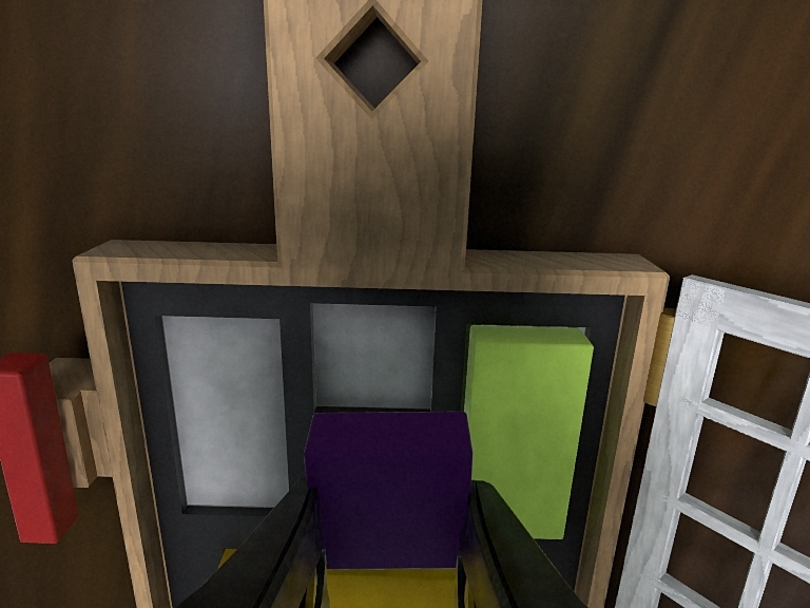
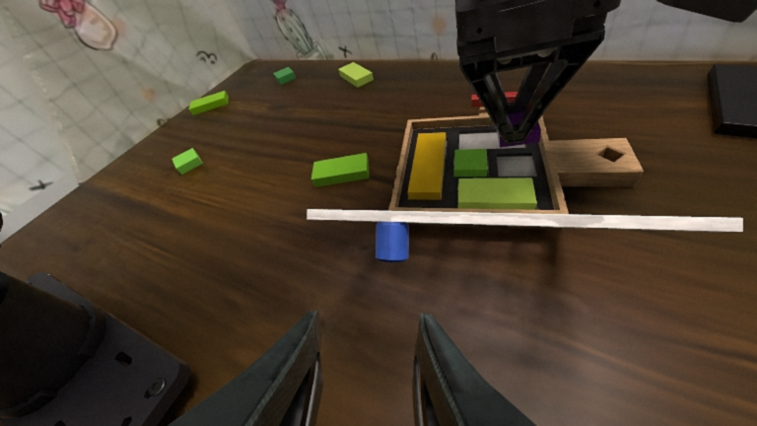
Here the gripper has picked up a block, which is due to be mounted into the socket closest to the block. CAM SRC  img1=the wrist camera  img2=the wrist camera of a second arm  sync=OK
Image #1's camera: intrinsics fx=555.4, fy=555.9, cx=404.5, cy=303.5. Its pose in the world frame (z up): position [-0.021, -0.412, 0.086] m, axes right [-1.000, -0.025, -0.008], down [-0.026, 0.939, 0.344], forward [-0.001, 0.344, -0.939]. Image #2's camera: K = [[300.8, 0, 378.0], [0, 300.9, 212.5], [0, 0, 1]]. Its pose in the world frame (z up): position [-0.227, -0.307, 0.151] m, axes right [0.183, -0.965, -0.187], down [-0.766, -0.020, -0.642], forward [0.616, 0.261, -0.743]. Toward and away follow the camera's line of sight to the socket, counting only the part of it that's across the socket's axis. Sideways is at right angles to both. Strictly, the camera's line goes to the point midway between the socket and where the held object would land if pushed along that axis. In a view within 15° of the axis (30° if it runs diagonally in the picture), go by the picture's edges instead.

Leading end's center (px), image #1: [391, 469]
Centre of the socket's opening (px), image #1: [372, 362]
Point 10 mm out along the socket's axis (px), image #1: [370, 381]
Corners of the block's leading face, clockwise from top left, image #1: [312, 410], [466, 409], [462, 521], [324, 522]
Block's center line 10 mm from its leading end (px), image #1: [390, 510]
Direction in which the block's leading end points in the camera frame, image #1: [0.00, -0.44, 0.90]
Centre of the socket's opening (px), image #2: [515, 164]
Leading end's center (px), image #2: [516, 134]
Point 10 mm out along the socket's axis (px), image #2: [517, 155]
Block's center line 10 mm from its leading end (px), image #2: [517, 123]
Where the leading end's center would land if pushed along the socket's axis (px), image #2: [510, 168]
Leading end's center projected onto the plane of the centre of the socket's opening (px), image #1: [395, 380]
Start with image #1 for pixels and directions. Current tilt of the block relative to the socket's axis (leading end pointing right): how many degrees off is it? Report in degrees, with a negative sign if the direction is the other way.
-0.9
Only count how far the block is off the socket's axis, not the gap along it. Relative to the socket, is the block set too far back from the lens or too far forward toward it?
Too far back from the lens, 4.4 mm.
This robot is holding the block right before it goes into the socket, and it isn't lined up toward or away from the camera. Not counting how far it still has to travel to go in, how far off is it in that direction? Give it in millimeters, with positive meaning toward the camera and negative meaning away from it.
-4.4 mm
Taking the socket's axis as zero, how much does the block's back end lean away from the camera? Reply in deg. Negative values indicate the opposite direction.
6.0
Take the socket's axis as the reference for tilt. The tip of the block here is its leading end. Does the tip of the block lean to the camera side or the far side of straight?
It leans to the camera side, by 6.0°.
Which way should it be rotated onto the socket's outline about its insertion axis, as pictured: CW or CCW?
CW
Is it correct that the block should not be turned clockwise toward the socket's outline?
No
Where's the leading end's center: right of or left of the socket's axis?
Right
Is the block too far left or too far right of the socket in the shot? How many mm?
Right, 6.1 mm
